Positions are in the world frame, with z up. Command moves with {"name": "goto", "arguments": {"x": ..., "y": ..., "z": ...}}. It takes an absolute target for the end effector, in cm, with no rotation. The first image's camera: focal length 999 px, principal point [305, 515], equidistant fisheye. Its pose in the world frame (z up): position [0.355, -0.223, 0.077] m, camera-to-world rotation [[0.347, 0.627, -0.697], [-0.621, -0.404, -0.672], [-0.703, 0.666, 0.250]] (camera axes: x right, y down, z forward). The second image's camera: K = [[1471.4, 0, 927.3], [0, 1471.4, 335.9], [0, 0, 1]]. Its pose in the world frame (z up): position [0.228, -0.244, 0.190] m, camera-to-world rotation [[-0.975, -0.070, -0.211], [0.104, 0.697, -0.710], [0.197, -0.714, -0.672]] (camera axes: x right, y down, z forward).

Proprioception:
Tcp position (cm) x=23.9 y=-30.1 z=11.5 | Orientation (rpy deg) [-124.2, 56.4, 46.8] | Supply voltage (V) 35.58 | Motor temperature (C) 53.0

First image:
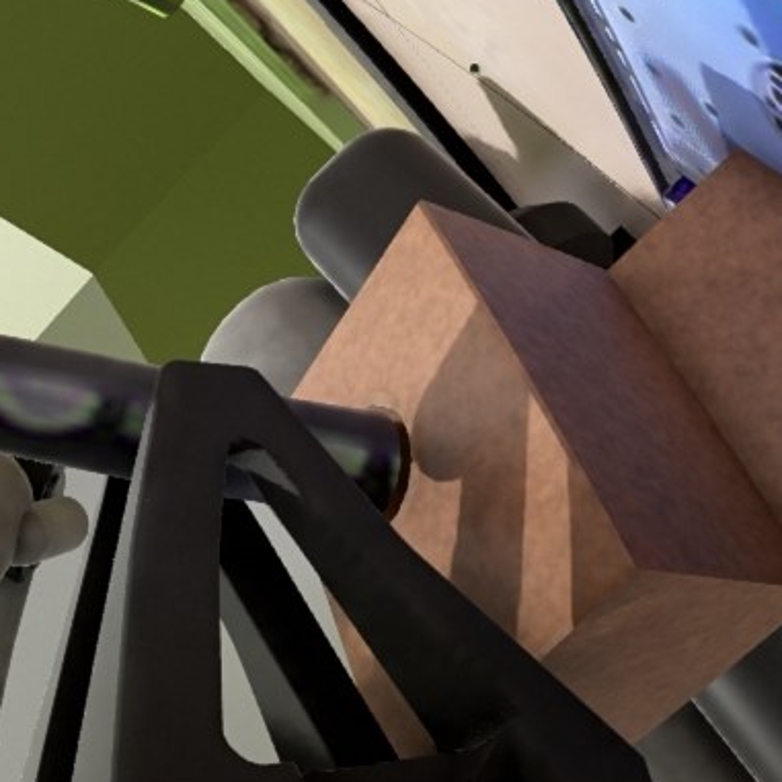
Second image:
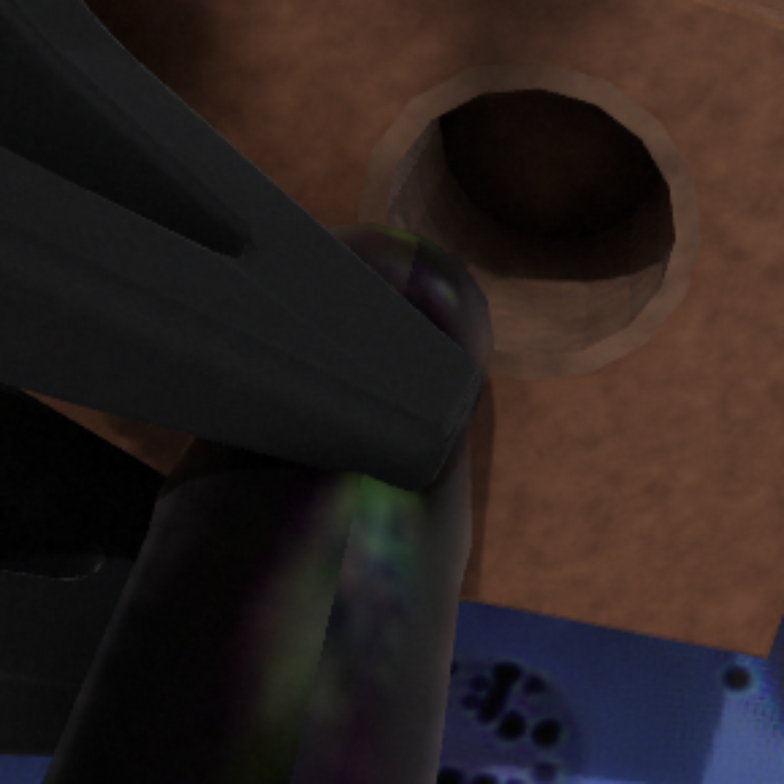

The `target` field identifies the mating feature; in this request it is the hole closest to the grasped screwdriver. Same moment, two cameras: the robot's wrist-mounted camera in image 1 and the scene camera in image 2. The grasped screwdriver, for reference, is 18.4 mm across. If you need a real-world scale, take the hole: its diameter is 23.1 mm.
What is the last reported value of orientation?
[-124.2, 56.4, 46.8]
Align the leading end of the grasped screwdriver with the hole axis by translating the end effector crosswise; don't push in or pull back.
{"name": "goto", "arguments": {"x": 22.8, "y": -30.4, "z": 12.2}}
